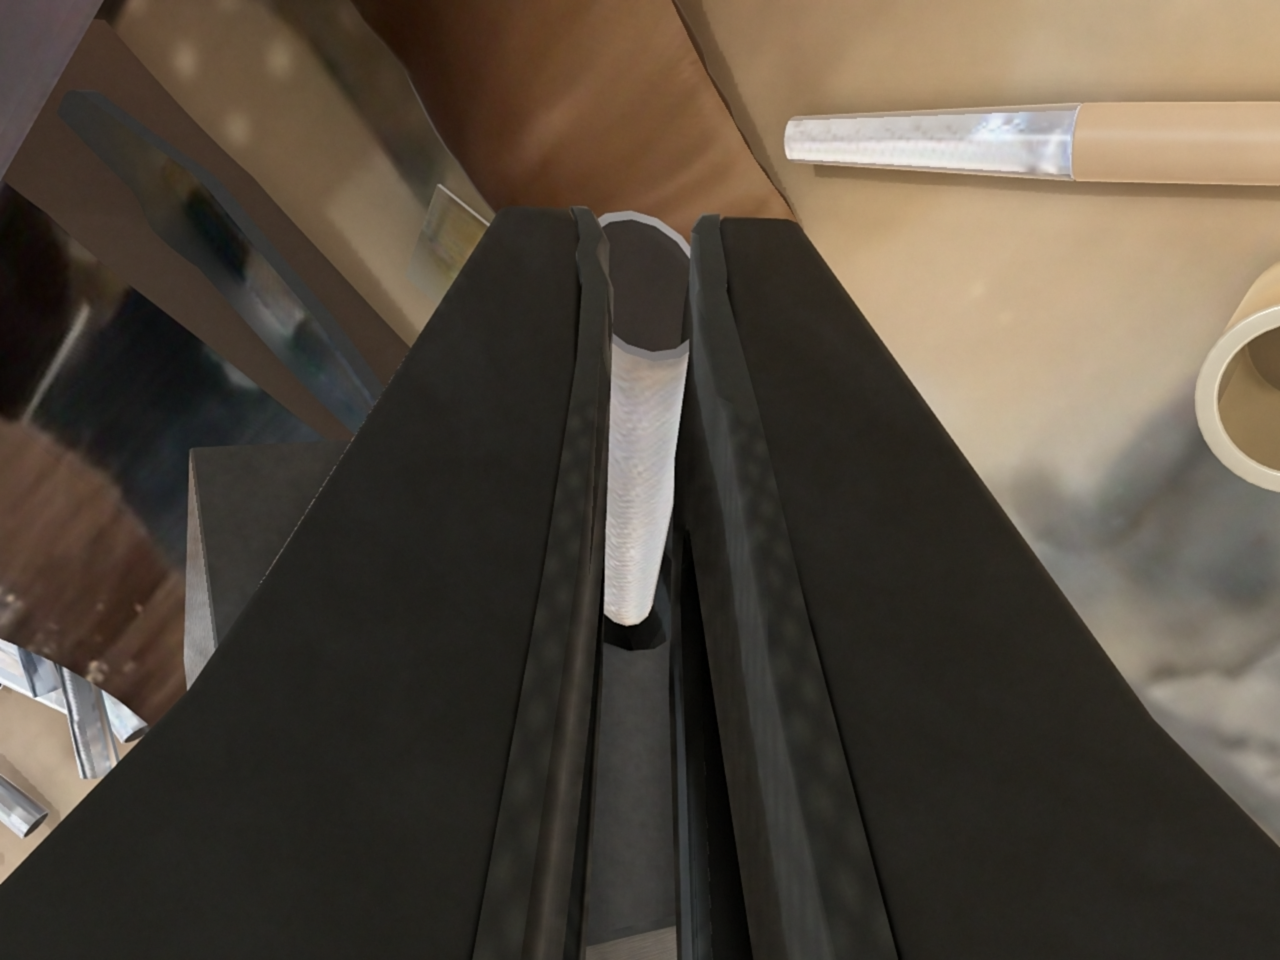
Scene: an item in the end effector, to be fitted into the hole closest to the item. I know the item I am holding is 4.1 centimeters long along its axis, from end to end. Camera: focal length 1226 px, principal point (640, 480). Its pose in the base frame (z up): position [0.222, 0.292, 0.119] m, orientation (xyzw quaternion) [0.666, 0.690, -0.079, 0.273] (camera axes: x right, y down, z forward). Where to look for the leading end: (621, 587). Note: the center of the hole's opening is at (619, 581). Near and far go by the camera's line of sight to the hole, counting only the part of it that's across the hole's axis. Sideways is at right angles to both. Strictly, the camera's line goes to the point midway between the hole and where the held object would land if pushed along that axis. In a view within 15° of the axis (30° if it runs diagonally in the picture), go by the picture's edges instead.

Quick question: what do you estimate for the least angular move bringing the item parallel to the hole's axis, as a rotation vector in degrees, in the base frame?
[-12, -15, -3]

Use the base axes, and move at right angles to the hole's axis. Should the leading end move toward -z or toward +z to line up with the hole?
-z

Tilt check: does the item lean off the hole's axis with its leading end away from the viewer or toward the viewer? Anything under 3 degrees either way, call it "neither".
Away

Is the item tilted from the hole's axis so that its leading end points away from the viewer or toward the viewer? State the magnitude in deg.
18 degrees away

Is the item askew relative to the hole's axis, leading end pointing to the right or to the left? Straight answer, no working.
Right

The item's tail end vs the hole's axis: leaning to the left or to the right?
Left

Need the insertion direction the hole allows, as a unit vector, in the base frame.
[0.76, -0.56, -0.34]

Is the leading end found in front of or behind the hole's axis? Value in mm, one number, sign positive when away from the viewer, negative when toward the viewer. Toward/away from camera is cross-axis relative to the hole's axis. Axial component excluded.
-2

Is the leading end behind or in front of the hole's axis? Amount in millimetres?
2 mm in front
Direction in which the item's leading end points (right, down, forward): [-0.04, 0.42, 0.91]
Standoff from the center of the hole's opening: 2 mm
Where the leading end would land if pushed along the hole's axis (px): (613, 602)
